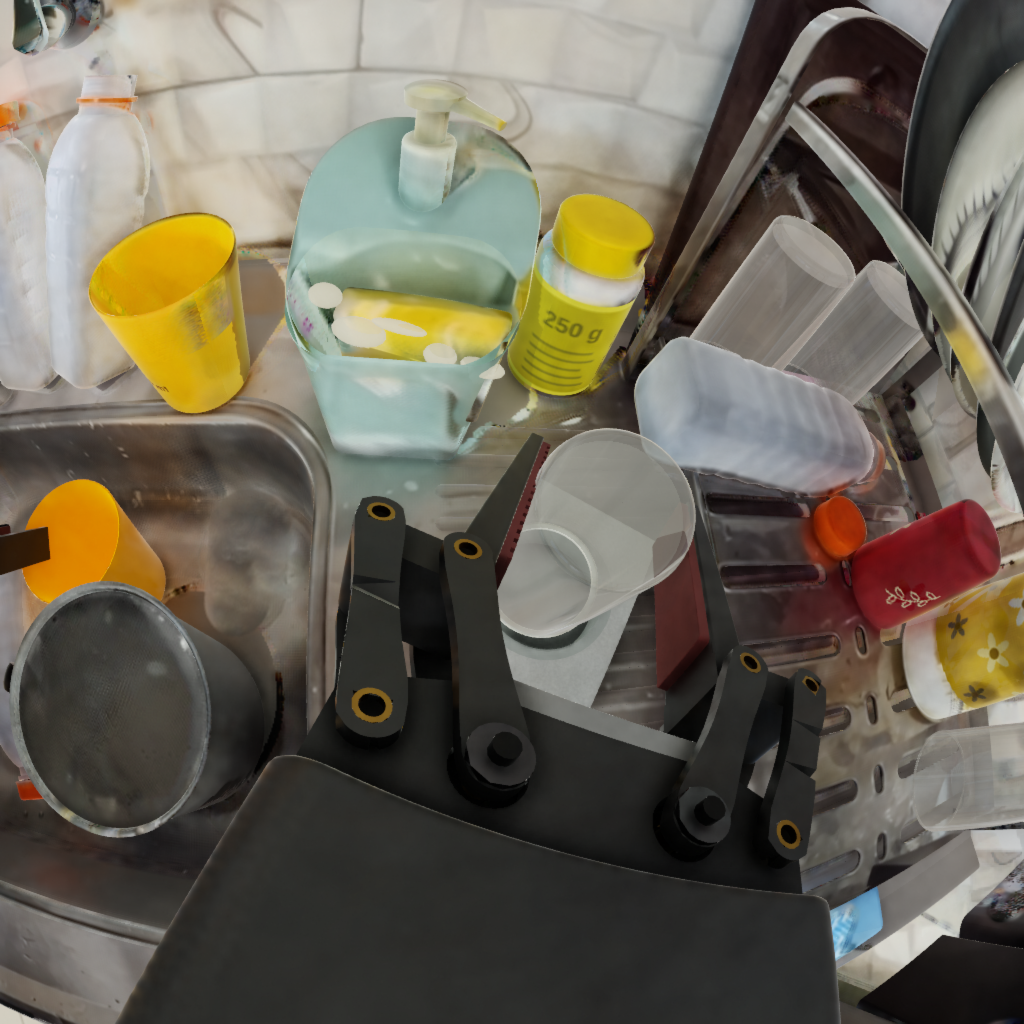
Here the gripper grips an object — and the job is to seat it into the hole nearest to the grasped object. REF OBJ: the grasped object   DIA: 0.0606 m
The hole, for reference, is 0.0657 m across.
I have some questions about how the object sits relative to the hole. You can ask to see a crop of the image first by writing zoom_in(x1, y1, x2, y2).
zoom_in(400, 380, 730, 710)
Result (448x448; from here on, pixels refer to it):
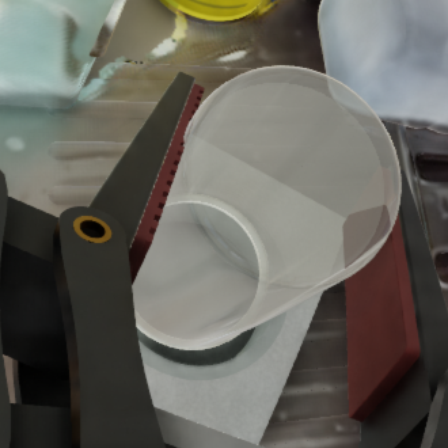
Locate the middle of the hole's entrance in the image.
(196, 282)
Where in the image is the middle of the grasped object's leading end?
(191, 271)
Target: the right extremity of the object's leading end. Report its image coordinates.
(266, 273)
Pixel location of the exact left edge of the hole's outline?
(112, 278)
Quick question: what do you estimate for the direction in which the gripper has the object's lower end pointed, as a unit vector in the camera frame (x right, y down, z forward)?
[-0.13, 0.29, 0.95]
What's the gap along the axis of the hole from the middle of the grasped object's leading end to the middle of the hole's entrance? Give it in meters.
0.0049 m
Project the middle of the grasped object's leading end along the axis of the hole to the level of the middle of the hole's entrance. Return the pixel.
(187, 274)
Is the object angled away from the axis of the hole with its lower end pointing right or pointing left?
right
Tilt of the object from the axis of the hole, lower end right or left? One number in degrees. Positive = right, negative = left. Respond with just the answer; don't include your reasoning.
+4
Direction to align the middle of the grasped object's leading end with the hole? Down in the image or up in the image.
down
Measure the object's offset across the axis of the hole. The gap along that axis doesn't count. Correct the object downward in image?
Yes
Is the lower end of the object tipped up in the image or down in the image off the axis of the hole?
up
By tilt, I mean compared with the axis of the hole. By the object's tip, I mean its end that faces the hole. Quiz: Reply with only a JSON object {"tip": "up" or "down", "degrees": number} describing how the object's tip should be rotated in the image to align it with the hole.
{"tip": "down", "degrees": 7}
